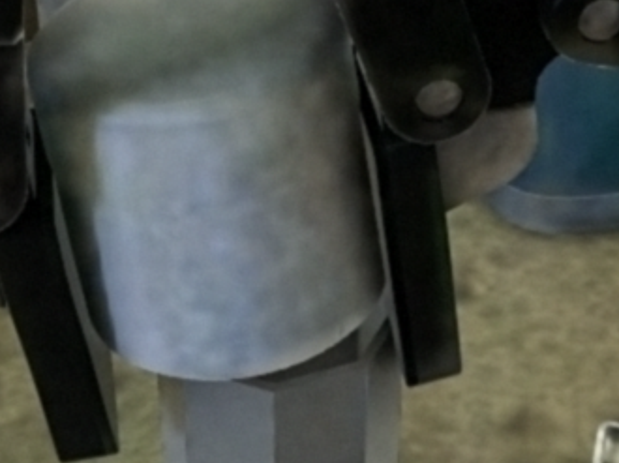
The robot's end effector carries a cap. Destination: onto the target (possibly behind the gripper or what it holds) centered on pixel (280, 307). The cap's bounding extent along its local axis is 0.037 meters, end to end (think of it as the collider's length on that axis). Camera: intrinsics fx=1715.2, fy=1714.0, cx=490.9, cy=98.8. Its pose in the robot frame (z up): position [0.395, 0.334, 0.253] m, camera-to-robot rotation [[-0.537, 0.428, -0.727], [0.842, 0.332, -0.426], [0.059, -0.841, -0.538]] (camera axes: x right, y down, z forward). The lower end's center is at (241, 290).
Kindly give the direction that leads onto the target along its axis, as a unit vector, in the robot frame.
[0.00, 0.00, -1.00]
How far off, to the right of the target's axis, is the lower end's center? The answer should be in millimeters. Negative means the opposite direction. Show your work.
Lower end at (241, 290), target at (280, 307)
Gap along the axis ≈ 4.6 mm
Pushed straight on, it lands at (241, 320)
Its miss has a component of 38.8 px left
Scale that way ≈ 8.37 px/mm
Offset = 38.8 / 8.37 = 4.6 mm
Answer: -4.6
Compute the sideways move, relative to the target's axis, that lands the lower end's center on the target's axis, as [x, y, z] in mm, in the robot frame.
[-4.7, 2.1, 0.0]
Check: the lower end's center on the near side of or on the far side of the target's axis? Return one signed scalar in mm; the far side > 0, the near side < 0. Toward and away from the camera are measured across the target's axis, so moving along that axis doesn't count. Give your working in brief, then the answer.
Lower end at (241, 290), target at (280, 307)
Gap along the axis ≈ 4.6 mm
Pushed straight on, it lands at (241, 320)
Its miss has a component of 11.9 px to the near side
Scale that way ≈ 5.34 px/mm
Offset = 11.9 / 5.34 = 2.2 mm
Answer: -2.2
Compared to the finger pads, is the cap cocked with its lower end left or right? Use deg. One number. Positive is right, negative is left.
-1
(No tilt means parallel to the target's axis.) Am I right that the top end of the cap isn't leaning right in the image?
Yes
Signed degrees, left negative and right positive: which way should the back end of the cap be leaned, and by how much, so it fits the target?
+7°
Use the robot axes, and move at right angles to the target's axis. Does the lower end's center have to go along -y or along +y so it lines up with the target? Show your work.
Move right ≈ 4.6 mm, along [-0.64, 0.77, 0.00]
Move to the far side ≈ 2.2 mm, along [-0.77, -0.64, 0.00]
y: 4.6 × 0.77 + 2.2 × -0.64 = 2.1 mm
Answer: +y
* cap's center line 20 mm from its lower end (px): (214, 151)
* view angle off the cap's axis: 52°
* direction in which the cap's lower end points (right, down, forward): [0.07, 0.84, 0.54]
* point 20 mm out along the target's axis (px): (279, 172)
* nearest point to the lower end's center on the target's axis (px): (280, 277)
